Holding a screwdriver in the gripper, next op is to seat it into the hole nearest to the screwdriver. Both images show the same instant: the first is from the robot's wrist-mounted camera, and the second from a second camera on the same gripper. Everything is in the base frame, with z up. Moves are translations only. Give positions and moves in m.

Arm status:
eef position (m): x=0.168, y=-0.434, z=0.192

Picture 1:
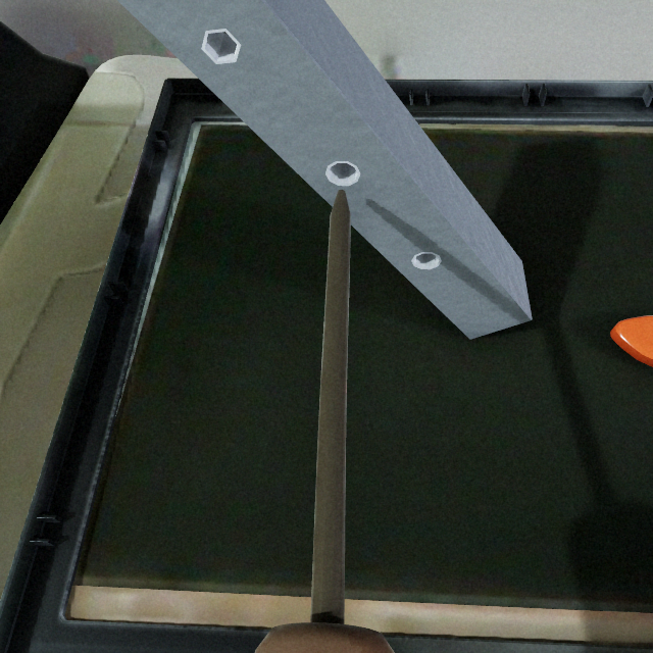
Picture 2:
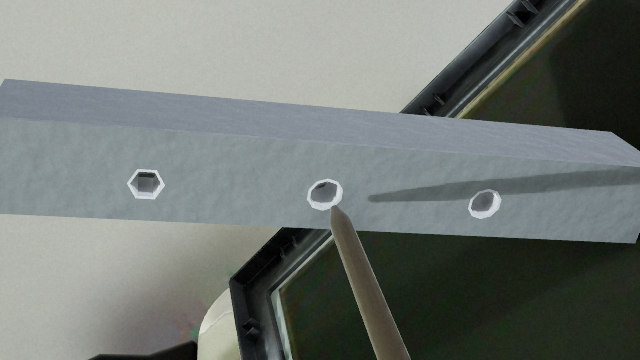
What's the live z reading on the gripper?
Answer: 0.192 m
